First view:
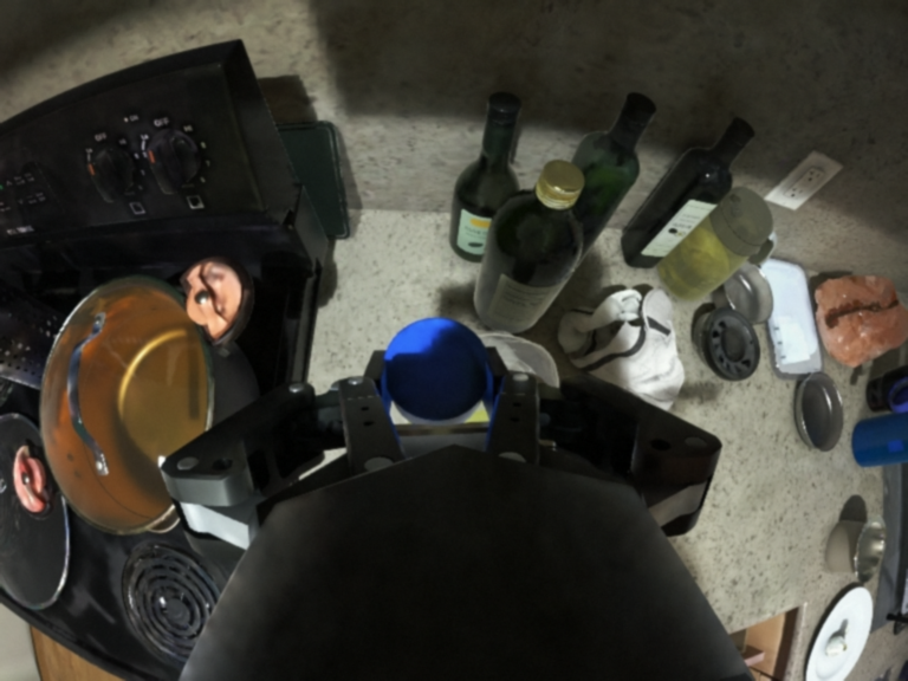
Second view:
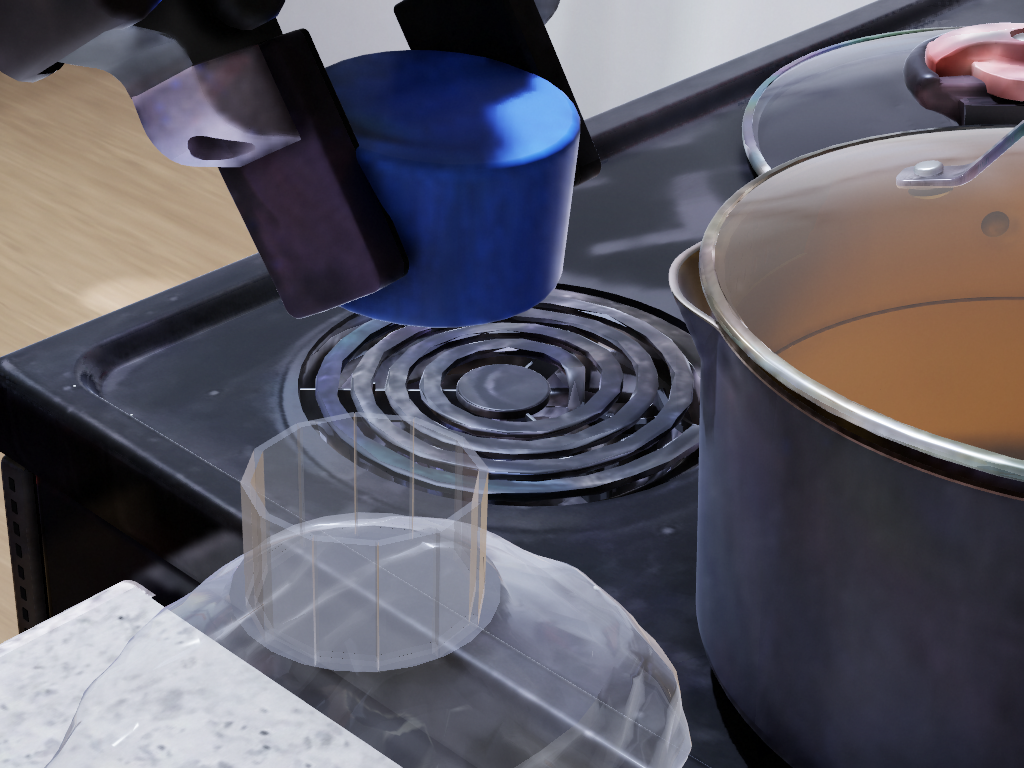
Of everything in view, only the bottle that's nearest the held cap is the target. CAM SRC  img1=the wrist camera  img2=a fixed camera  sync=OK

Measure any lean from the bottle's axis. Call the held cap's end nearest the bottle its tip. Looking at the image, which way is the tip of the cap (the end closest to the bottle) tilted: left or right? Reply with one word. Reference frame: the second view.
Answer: left

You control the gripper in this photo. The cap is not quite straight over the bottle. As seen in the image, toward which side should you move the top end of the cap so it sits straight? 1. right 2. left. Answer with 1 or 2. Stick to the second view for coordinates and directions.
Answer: 2

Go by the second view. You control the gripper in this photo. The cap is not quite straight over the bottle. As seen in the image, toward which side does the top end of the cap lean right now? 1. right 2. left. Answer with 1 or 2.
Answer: 1

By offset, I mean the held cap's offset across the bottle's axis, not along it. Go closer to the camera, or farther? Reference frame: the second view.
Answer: Closer.

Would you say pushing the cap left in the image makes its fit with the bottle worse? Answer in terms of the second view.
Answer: No

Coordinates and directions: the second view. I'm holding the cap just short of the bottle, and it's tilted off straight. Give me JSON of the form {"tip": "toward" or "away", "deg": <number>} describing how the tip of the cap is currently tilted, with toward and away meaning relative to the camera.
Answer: {"tip": "away", "deg": 2}

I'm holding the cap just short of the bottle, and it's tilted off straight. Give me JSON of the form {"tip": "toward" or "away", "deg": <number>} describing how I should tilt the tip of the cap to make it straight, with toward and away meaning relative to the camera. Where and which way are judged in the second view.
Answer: {"tip": "toward", "deg": 2}
